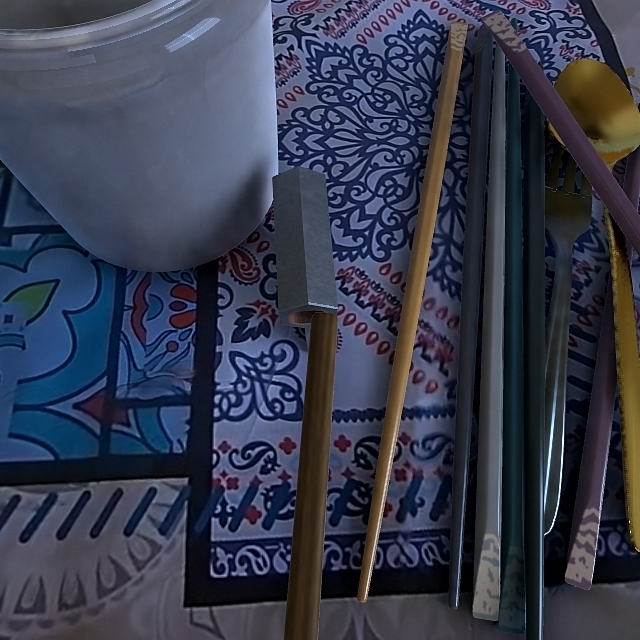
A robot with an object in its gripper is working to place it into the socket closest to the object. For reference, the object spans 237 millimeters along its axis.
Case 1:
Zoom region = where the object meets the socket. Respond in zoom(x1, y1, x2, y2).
zoom(250, 280, 400, 430)
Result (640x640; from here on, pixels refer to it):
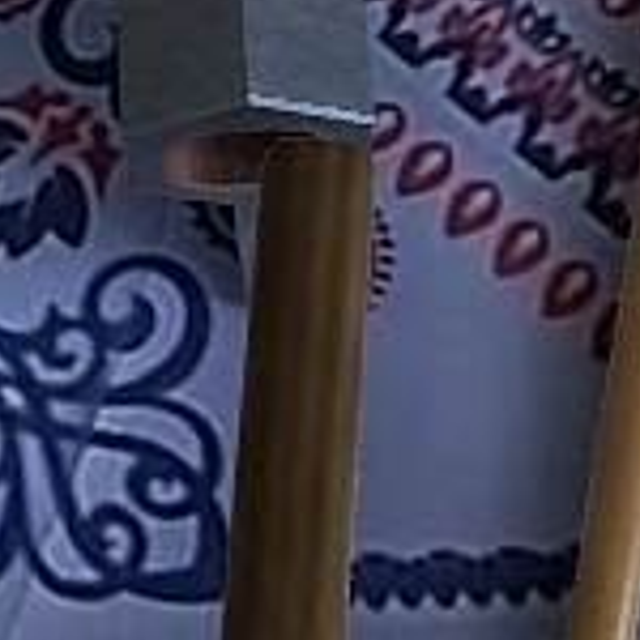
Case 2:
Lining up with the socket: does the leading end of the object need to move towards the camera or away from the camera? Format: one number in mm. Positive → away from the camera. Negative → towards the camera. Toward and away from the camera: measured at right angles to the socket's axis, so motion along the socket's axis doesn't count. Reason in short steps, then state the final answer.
Leading end at x=319, y=157, socket at x=249, y=158
Gap along the axis ≈ 3.4 mm
Pushed straight in, it lands at x=315, y=107
Its miss has a component of 46.4 px towards the camera
Scale that way ≈ 5.83 px/mm
Offset = 46.4 / 5.83 = 8.0 mm
Answer: 8.0
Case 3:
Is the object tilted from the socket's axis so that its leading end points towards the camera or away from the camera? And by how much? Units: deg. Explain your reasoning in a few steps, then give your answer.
If it were straight, the object would be seen about 68° from end-on
It's seen about 64° from end-on
Its back end leans 68 - 64 = 4° towards the camera, so its leading end points away from the camera
Answer: away, 4°
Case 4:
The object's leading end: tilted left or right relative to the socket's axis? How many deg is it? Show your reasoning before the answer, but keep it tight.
Leading end at x=319, y=157
20 mm back along its center line: x=296, y=463
If it were straight, that would be at x=345, y=470
The difference has a component of 48.8 px left
At about 16.99 px/mm, that's 48.8 / 16.99 = 2.9 mm
Its back end leans asin(2.9 / 20) = 8° that way, so its leading end points right
Answer: right, 8°
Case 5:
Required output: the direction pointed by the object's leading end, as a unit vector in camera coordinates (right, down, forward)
[0.07, -0.90, 0.43]
